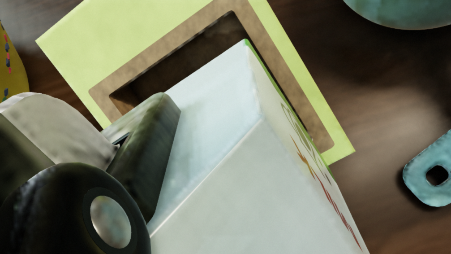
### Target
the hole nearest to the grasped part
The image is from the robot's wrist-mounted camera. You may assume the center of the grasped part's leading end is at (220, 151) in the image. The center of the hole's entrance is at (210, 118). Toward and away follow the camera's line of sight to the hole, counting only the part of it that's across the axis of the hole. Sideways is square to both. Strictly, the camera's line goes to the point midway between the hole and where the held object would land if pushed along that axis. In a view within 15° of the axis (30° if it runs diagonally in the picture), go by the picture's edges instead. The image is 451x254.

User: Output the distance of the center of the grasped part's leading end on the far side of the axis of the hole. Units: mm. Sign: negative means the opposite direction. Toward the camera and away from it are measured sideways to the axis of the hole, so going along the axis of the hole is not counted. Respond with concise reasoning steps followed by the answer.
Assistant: Leading end at (220, 151), hole at (210, 118)
Gap along the axis ≈ 17.8 mm
Pushed straight in, it lands at (226, 131)
Its miss has a component of 5.9 px away from the camera
Scale that way ≈ 2.63 px/mm
Offset = 5.9 / 2.63 = 2.2 mm
=> 2.2
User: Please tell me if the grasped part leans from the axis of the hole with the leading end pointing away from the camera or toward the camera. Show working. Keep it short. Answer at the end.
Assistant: If it were straight, the grasped part would be seen about 24° from end-on
It's seen about 28° from end-on
Its rear end leans 28 - 24 = 4° away from the camera, so its leading end points toward the camera
=> toward
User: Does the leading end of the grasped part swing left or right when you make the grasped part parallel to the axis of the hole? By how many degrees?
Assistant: 7° right
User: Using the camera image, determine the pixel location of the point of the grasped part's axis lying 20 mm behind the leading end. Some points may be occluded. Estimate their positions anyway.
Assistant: (219, 188)
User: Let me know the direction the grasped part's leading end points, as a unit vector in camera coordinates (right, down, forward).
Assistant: [0.01, -0.42, 0.91]
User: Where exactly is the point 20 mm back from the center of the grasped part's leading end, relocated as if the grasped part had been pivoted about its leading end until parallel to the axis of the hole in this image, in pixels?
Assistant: (211, 181)
